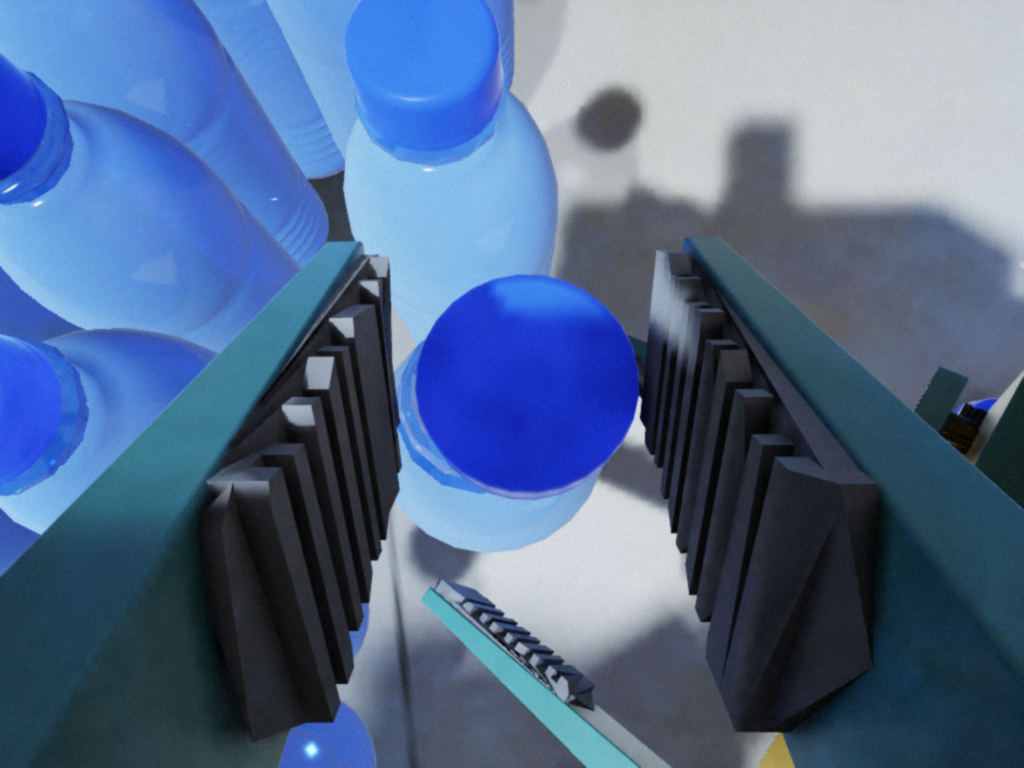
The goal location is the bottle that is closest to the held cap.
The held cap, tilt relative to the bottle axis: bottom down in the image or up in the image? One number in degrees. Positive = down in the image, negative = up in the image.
1
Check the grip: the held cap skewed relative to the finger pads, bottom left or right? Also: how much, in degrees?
0°
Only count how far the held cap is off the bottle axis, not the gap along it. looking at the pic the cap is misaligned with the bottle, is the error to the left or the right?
to the right
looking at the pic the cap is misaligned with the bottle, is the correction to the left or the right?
to the left
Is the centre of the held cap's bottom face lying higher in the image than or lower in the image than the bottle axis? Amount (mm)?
2.8 mm lower
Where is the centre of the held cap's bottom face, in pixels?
(526, 397)
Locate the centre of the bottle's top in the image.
(475, 390)
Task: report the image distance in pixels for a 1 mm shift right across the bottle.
6.2
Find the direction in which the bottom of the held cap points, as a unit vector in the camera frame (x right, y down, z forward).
[0.01, 0.21, 0.98]
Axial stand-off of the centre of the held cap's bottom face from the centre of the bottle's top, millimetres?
Hard to tell from nearly end-on: roughly 0 to 11 mm. A look from the side would help.
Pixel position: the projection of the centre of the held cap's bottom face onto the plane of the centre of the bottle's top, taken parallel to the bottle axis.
(525, 408)
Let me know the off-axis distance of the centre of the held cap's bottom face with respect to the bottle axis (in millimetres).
8.4
